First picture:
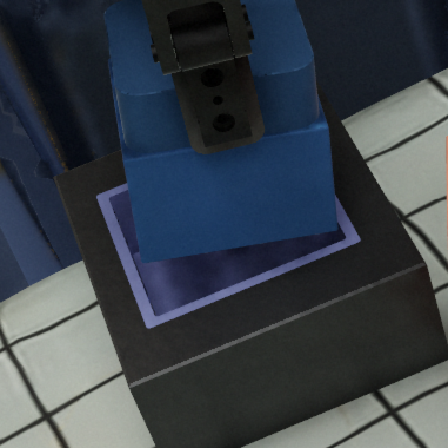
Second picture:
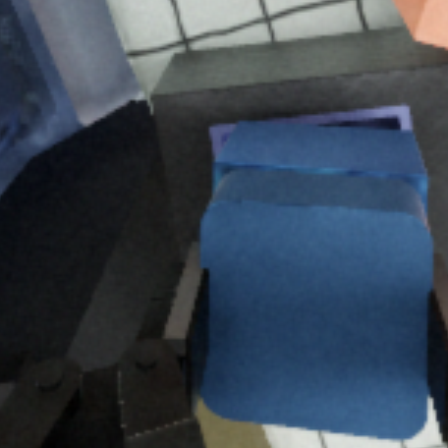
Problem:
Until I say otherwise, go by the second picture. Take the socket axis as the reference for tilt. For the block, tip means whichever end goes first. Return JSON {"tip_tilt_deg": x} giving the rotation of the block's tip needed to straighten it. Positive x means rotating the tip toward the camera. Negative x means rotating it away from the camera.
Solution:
{"tip_tilt_deg": 10}
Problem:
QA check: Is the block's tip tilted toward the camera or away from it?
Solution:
The tip is tilted 10° away from the camera.
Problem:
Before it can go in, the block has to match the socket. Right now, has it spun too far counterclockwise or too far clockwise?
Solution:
clockwise
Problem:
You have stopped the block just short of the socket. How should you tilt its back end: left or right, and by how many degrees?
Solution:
Right, 4°
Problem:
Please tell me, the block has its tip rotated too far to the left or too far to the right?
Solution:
Too far to the right.
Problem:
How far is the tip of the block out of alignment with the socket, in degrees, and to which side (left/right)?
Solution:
4 degrees, right
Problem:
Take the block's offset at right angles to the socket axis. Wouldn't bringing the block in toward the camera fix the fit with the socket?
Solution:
No
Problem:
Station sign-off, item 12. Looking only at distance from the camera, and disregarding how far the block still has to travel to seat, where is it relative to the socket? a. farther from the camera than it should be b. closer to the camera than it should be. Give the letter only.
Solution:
b
